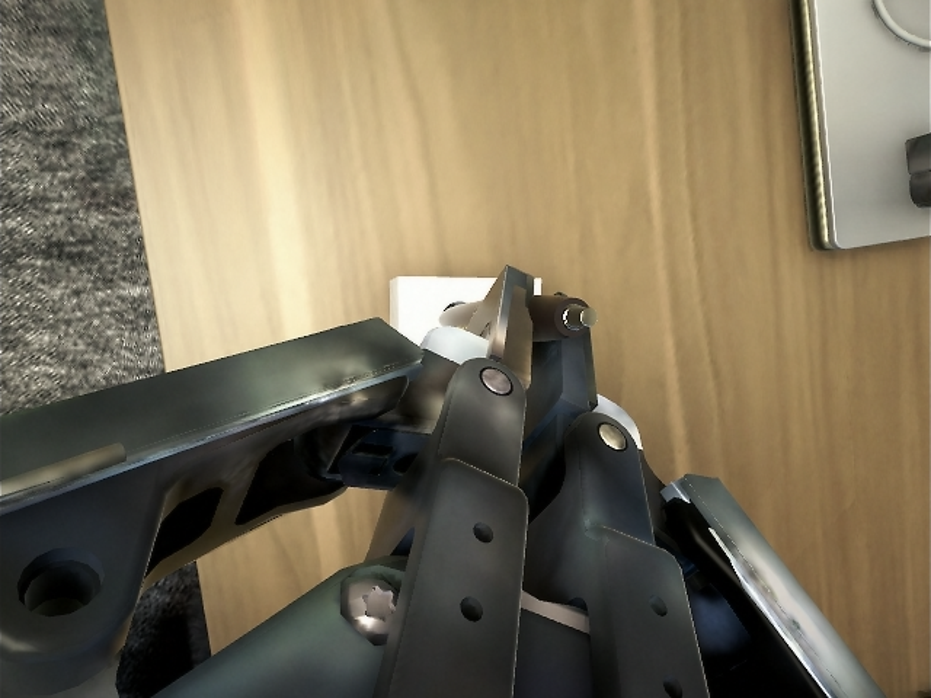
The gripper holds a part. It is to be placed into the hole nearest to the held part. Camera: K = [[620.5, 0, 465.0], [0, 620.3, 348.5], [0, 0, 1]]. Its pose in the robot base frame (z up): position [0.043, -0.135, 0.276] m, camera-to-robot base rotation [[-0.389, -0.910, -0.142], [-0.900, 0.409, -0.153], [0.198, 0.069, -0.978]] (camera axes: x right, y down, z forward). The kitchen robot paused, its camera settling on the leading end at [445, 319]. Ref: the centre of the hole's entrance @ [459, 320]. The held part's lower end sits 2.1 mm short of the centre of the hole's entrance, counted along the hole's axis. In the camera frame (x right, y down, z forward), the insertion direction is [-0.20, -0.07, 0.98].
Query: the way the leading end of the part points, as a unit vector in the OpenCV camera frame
[-0.20, -0.04, 0.98]

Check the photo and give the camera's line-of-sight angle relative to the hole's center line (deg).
11

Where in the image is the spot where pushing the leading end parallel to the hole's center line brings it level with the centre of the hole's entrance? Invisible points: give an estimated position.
[444, 319]

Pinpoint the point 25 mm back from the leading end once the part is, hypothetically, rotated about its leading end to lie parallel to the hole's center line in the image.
[457, 321]

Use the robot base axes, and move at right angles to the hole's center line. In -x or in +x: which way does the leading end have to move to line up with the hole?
-x

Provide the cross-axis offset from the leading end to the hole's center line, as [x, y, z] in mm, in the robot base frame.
[-2.5, -5.4, 0.0]

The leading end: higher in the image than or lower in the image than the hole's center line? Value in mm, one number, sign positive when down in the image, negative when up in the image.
0

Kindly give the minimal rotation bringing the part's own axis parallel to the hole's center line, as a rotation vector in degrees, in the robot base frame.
[-1, -1, 0]

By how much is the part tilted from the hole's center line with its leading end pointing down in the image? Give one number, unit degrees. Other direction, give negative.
1
